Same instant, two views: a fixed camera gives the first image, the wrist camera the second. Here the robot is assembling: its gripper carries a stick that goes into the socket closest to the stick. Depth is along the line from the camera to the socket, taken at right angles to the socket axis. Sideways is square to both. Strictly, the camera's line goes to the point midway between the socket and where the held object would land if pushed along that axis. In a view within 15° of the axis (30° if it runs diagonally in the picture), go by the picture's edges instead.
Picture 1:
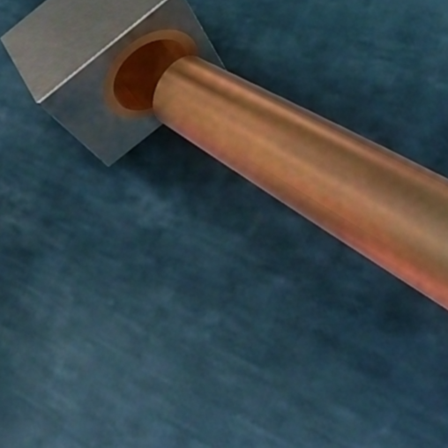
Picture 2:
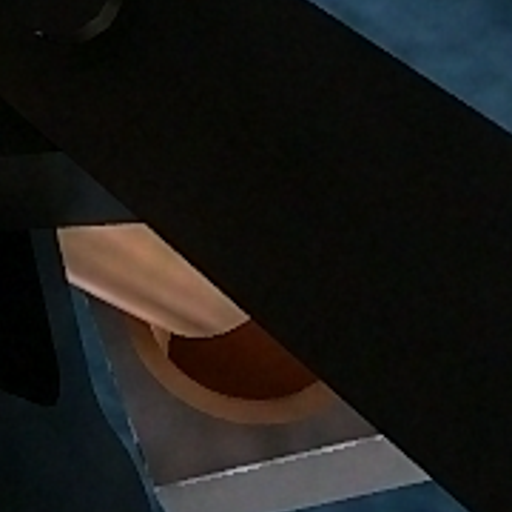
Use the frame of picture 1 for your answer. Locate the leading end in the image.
(178, 89)

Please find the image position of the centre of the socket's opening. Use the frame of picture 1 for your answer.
(152, 76)

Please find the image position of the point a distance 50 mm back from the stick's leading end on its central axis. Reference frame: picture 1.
(315, 166)

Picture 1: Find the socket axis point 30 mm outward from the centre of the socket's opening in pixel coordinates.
(203, 138)

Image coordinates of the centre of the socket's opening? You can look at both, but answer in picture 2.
(244, 306)

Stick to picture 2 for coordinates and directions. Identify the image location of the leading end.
(194, 257)

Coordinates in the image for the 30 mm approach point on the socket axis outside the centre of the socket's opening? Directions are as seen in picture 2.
(228, 238)

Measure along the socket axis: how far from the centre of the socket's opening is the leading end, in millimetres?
5.0 mm

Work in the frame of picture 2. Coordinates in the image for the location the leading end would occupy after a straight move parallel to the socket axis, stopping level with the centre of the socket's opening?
(197, 268)

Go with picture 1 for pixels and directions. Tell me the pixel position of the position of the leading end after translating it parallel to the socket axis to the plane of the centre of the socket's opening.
(171, 80)

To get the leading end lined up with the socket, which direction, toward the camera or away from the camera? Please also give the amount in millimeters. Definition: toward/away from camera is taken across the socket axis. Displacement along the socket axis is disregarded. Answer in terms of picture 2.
toward, 6.5 mm

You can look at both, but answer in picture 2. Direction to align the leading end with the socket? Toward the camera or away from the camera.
toward

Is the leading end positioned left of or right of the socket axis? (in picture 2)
left

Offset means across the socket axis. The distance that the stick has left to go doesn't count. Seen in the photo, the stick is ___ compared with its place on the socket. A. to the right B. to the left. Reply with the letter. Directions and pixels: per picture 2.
B

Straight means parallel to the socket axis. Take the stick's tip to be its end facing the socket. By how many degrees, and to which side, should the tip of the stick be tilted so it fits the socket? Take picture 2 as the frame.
16° to the left
